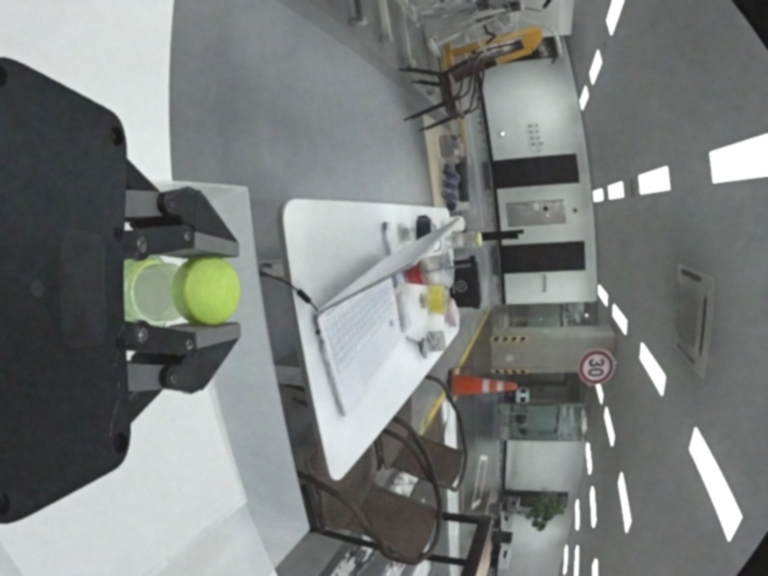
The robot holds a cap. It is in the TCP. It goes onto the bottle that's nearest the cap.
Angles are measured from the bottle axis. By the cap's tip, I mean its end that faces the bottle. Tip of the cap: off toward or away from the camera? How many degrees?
Away, 9°
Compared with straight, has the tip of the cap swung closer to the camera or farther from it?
farther
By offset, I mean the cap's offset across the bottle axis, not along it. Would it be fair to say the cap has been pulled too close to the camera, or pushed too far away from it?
pushed
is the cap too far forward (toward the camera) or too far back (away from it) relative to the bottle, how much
too far back, 12 mm
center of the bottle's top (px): (169, 291)
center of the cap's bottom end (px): (200, 290)
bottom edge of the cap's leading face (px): (202, 324)
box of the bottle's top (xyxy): [145, 263, 191, 320]
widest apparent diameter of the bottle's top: 58 px
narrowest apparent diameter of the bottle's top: 46 px
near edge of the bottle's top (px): (145, 293)
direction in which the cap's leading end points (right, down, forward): [-0.84, 0.02, 0.54]
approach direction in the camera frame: [-0.92, 0.04, 0.40]
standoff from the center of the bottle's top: 8 mm
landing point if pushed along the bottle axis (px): (190, 291)
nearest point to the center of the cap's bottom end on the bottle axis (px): (179, 291)
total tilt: 9°
